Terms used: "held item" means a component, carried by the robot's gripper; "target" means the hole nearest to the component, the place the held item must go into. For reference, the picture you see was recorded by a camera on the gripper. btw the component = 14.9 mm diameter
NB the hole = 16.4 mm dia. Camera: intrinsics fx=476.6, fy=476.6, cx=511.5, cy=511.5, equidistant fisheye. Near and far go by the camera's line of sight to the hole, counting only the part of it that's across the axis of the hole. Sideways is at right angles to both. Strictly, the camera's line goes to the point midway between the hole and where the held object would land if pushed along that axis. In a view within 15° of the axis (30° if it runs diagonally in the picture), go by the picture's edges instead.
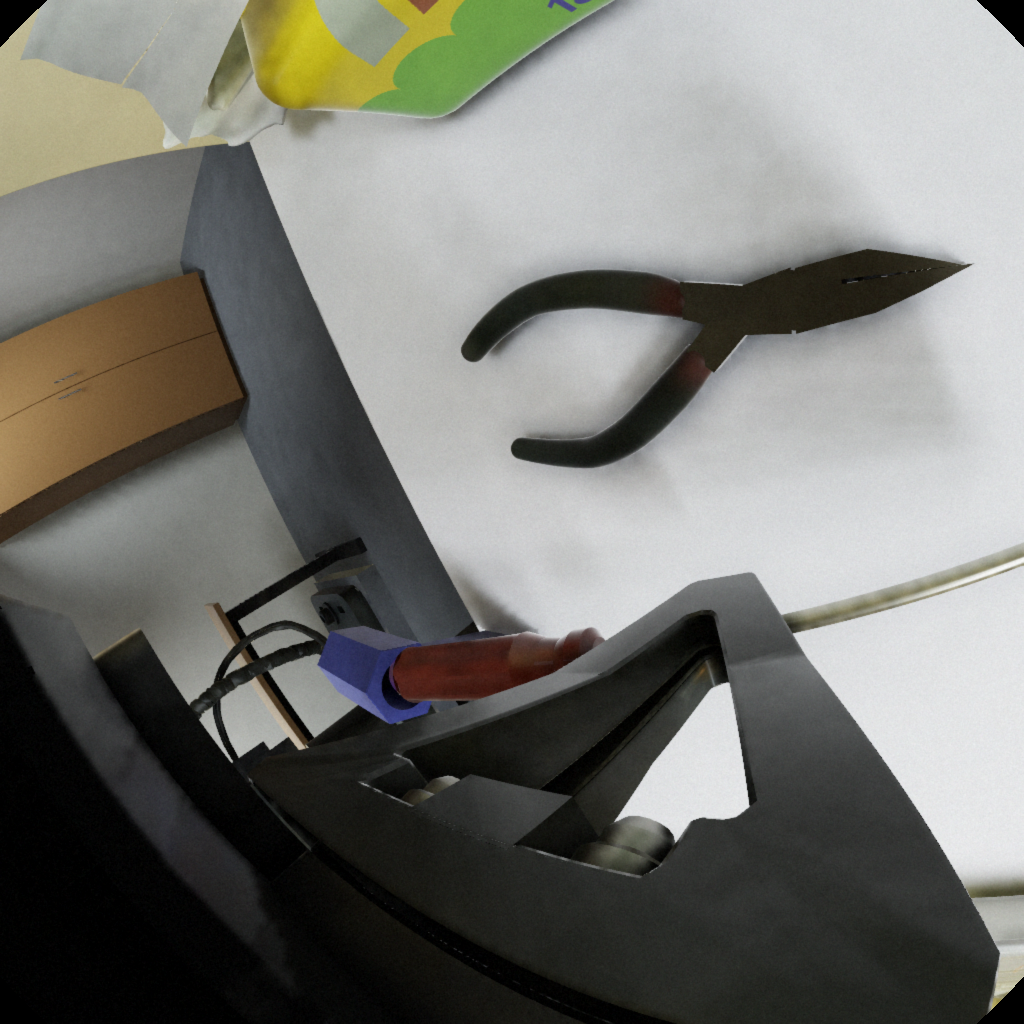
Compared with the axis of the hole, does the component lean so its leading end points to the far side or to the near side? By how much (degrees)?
Near side, 3 degrees
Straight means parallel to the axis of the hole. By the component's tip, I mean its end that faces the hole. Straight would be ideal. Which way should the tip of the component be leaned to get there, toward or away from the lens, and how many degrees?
Away from the lens, 3°
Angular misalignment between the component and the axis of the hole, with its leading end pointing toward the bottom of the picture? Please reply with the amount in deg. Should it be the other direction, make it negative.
16
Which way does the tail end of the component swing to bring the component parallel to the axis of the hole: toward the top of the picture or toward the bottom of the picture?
Down
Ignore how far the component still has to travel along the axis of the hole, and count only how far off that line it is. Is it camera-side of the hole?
Yes.
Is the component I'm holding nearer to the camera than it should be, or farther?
It's nearer than it should be.
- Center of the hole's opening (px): (405, 683)
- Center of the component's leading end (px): (401, 675)
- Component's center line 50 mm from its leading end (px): (558, 662)
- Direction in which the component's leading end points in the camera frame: [-0.78, 0.27, 0.56]
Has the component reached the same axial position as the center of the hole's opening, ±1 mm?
No
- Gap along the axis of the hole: 11.3 mm
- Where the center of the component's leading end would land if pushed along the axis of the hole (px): (381, 667)
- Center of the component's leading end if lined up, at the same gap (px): (426, 692)
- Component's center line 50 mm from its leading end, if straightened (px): (536, 725)
